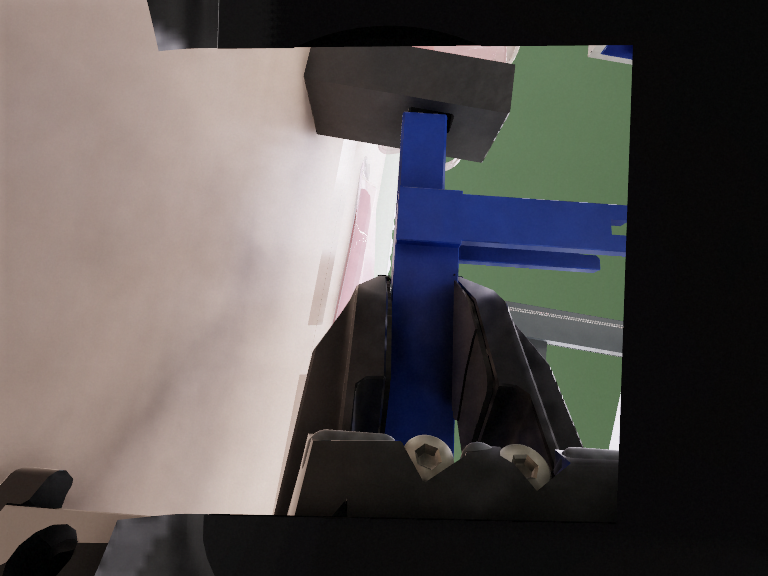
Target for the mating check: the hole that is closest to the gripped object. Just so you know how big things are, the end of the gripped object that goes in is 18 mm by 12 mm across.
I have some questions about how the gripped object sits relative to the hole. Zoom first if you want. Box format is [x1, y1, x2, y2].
[320, 60, 530, 270]
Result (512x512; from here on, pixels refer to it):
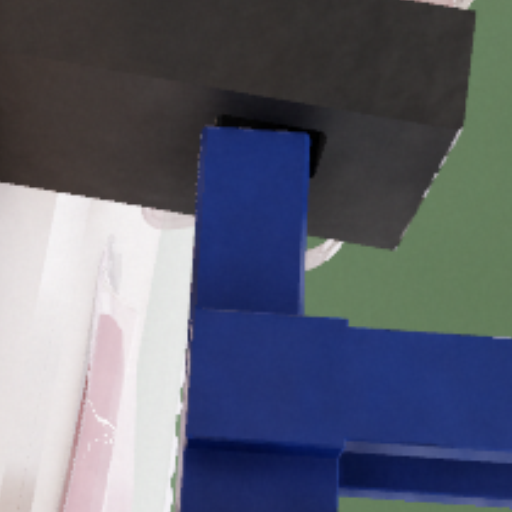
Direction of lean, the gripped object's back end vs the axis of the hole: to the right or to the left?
right
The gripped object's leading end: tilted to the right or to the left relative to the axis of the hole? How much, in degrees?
6° left
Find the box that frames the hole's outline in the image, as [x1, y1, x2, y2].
[209, 113, 328, 180]
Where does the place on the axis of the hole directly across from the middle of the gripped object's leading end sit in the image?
x=263, y=165
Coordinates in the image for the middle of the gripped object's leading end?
x=252, y=149
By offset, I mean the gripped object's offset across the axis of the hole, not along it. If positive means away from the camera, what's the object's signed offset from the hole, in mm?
-3.9 mm
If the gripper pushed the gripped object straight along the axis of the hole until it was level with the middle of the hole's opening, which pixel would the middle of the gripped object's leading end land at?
x=255, y=131
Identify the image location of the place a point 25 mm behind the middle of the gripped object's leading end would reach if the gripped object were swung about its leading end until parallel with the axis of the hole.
x=230, y=281
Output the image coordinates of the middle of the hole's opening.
x=266, y=148
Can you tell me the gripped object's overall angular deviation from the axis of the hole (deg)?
6
